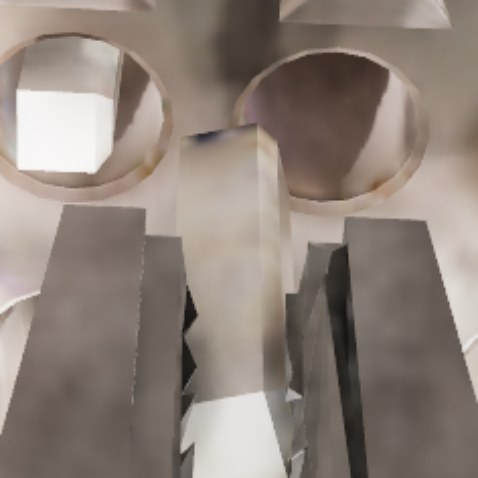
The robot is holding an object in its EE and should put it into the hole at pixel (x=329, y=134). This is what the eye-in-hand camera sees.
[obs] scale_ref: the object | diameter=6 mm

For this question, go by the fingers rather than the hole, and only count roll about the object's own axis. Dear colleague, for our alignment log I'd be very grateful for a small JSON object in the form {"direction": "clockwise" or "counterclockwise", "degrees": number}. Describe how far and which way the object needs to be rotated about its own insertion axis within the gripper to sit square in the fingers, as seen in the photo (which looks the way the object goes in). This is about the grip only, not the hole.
{"direction": "clockwise", "degrees": 16}
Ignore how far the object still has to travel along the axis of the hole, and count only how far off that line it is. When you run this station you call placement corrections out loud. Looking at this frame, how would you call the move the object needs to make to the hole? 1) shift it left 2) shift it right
2
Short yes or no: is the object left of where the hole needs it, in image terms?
Yes
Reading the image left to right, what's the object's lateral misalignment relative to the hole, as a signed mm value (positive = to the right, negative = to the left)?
-6.1 mm
